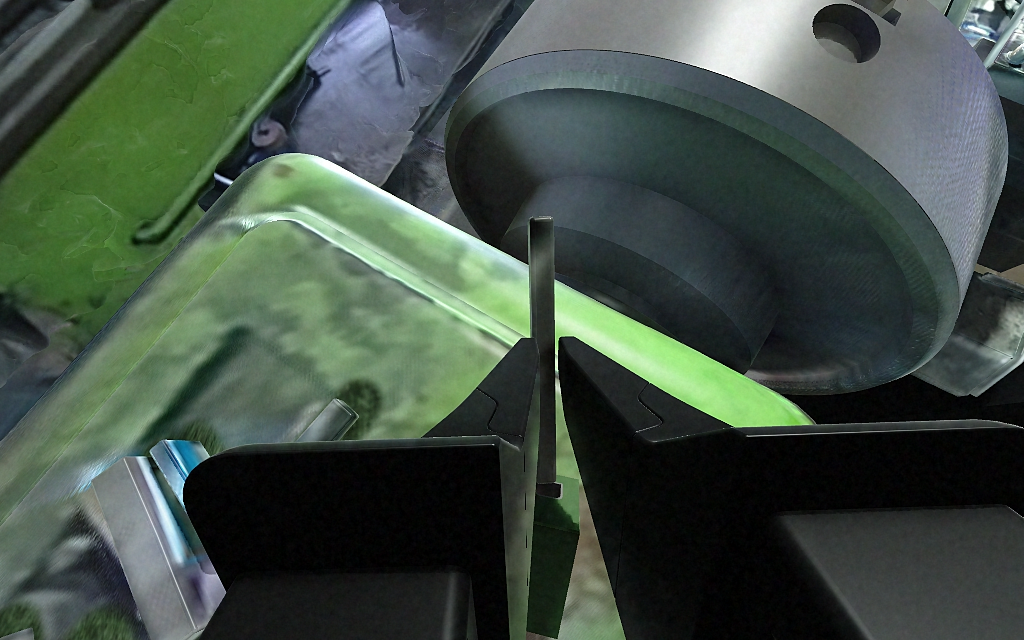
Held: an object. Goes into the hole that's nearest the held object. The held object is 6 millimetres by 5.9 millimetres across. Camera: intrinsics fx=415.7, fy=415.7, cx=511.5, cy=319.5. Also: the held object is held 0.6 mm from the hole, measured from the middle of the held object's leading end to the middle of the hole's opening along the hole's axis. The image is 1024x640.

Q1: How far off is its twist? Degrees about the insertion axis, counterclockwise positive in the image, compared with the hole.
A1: +12
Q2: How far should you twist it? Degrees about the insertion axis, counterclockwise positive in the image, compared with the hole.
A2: -12
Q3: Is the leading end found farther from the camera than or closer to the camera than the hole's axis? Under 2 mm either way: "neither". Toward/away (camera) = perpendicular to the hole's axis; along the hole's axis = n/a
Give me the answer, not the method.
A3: farther
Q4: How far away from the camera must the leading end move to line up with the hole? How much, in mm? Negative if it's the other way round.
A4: -3.4
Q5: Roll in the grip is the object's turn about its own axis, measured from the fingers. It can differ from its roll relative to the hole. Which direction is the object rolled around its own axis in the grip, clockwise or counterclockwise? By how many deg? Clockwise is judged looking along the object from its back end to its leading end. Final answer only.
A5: 3° counterclockwise
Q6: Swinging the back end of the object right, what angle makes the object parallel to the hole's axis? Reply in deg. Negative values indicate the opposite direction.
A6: 10
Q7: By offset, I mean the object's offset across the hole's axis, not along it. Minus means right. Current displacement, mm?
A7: 1.5 mm
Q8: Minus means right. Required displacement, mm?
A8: -1.5 mm
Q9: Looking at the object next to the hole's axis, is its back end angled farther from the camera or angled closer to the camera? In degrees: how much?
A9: 2° closer
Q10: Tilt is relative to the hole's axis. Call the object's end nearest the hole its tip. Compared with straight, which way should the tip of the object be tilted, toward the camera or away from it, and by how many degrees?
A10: Toward the camera, 2°
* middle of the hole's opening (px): (548, 488)
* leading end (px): (545, 478)
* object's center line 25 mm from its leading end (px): (543, 398)
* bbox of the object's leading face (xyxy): [533, 472, 557, 486]
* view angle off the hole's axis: 56°
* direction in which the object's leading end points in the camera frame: [0.03, 0.97, 0.24]
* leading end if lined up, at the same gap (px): (549, 487)
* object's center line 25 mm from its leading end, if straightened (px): (559, 399)
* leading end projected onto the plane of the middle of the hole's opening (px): (544, 480)
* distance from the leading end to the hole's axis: 3.7 mm
